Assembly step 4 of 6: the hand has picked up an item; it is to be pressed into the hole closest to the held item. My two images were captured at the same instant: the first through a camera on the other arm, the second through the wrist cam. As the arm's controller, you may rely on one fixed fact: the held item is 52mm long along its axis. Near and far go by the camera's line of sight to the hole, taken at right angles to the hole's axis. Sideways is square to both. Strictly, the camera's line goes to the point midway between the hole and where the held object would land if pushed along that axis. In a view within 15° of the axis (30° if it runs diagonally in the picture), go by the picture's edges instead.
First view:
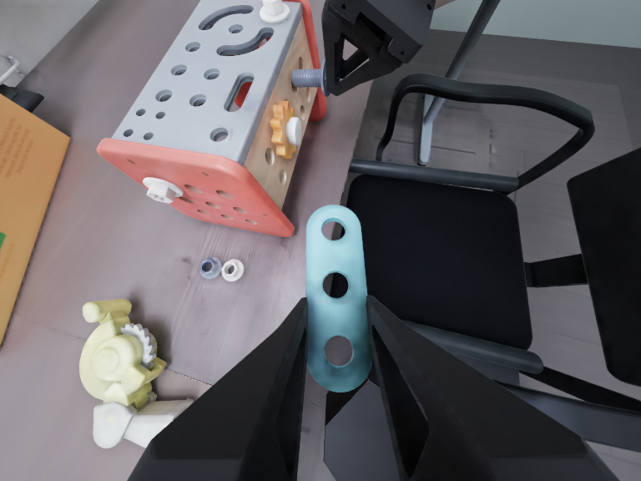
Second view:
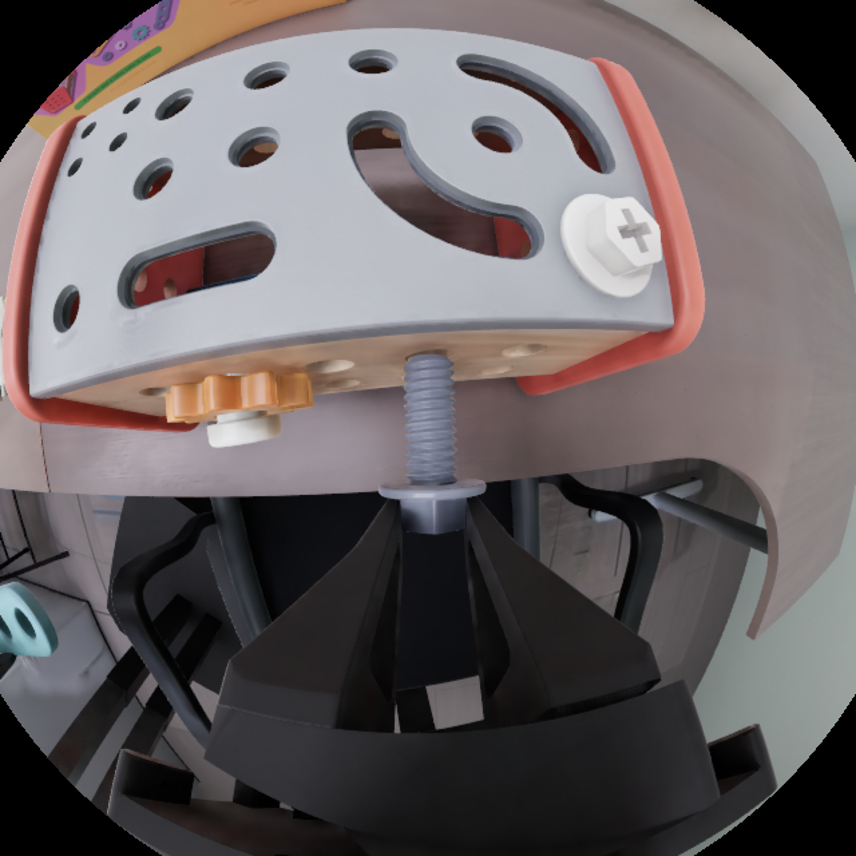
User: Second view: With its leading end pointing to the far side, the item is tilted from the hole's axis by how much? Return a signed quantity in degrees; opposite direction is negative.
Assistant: 0

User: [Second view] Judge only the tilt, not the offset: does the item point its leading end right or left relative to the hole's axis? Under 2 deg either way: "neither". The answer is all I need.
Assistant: Right

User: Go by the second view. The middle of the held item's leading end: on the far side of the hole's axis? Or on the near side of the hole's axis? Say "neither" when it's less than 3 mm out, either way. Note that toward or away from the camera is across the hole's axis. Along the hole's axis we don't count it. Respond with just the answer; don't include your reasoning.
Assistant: Near side

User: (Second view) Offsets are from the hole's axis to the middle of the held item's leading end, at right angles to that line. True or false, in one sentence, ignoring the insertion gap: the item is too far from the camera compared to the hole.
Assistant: False, it is not too far from the camera.
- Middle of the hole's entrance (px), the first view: (294, 86)
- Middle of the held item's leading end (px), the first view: (294, 78)
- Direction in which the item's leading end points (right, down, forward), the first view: [-0.94, -0.21, 0.28]
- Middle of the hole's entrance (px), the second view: (430, 356)
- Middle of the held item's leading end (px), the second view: (429, 359)
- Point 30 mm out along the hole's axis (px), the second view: (440, 443)
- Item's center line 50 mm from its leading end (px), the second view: (434, 519)
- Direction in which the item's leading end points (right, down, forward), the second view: [-0.03, -1.00, 0.05]
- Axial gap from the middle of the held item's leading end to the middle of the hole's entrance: 3.3 mm
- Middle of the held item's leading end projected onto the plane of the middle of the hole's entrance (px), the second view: (428, 349)
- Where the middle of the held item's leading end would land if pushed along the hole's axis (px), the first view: (291, 78)
